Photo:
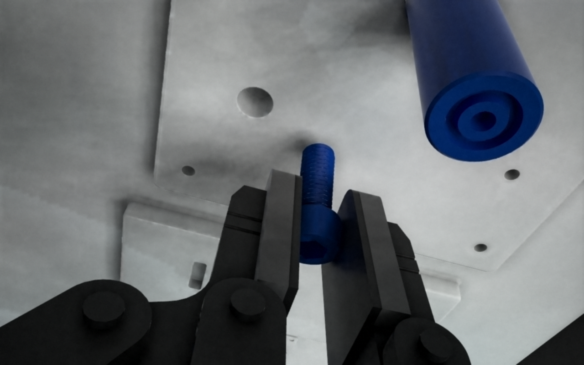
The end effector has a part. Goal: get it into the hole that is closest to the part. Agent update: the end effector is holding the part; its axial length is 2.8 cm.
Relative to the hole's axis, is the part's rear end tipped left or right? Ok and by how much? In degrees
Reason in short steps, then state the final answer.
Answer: Leading end at (318, 154)
20 mm back along its center line: (313, 220)
If it were straight, that would be at (313, 212)
The difference has a component of 1.7 px right
At about 4.45 px/mm, that's 1.7 / 4.45 = 0.4 mm
Its rear end leans asin(0.4 / 20) = 1° that way, so its leading end points left
=> 1° right

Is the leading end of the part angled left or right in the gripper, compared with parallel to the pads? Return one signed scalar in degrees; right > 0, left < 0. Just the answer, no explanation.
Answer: -1

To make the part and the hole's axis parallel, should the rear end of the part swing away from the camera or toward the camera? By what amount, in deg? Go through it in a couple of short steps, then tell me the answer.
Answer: Leading end at (318, 154)
20 mm back along its center line: (313, 220)
If it were straight, that would be at (313, 212)
The difference has a component of 7.5 px away from the camera
At about 3.04 px/mm, that's 7.5 / 3.04 = 2.5 mm
Its rear end leans asin(2.5 / 20) = 7° that way, so its leading end points toward the camera
=> 7° toward

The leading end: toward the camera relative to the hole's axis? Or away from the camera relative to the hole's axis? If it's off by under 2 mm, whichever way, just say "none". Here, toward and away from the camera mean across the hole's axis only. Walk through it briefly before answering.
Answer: Leading end at (318, 154), hole at (254, 103)
Gap along the axis ≈ 5.7 mm
Pushed straight in, it lands at (320, 140)
Its miss has a component of 25.4 px away from the camera
Scale that way ≈ 3.16 px/mm
Offset = 25.4 / 3.16 = 8.0 mm
=> Away
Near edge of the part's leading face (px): (321, 143)
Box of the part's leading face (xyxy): [302, 143, 335, 165]
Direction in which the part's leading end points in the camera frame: [0.10, -0.77, 0.63]
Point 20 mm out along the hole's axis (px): (240, 155)
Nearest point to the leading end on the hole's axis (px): (251, 116)
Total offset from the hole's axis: 19.6 mm
